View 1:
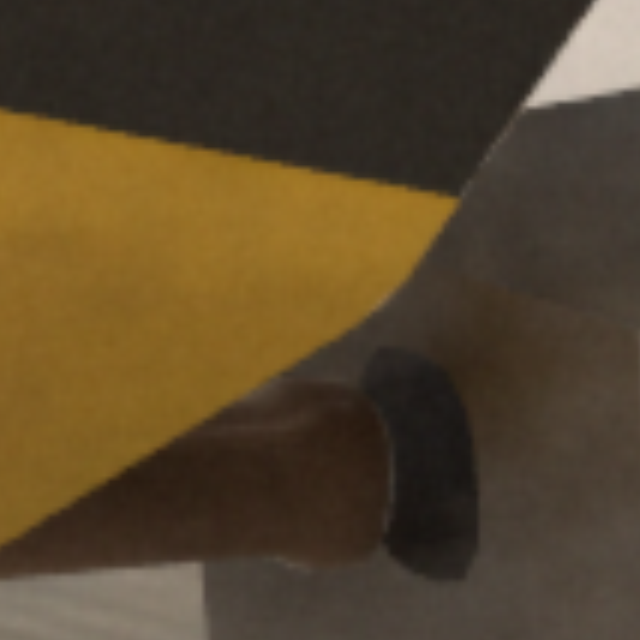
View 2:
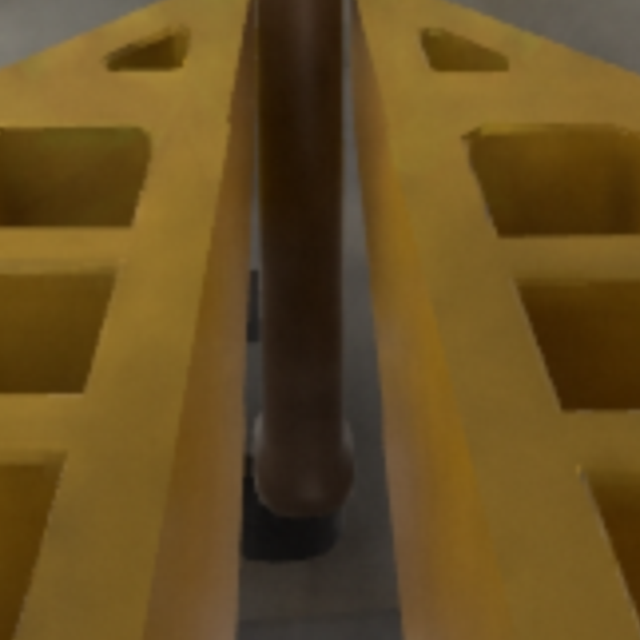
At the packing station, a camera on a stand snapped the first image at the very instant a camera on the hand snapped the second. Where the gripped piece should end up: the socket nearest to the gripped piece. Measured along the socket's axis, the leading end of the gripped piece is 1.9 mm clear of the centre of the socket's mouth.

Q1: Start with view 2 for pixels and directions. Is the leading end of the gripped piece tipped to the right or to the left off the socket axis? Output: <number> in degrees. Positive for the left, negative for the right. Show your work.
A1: Leading end at (303,477)
30 mm back along its center line: (300,152)
If it were straight, that would be at (293,127)
The difference has a component of 5.8 px to the right
At about 12.71 px/mm, that's 5.8 / 12.71 = 0.5 mm
Its back end leans asin(0.5 / 30) = 1° that way, so its leading end points to the left
So: 1

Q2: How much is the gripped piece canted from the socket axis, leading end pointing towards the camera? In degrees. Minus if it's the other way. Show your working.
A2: If it were straight, the gripped piece would be seen about 47° from end-on
It's seen about 41° from end-on
Its back end leans 47 - 41 = 6° nearer to the camera, so its leading end points further from the camera
So: -6

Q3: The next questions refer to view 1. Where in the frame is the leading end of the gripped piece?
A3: (359,469)

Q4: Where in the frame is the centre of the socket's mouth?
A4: (418,464)

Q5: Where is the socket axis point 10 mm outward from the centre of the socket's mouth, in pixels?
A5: (215,506)

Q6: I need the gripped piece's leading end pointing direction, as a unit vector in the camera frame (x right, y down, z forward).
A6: [0.87, -0.08, 0.48]

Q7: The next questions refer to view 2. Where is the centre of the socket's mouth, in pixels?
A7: (282,502)

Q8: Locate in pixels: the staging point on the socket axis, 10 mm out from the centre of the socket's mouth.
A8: (278,388)

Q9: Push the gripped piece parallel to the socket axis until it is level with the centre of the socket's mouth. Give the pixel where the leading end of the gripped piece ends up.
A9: (304,499)

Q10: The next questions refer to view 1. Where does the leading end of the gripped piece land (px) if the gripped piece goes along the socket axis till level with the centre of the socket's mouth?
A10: (398,461)
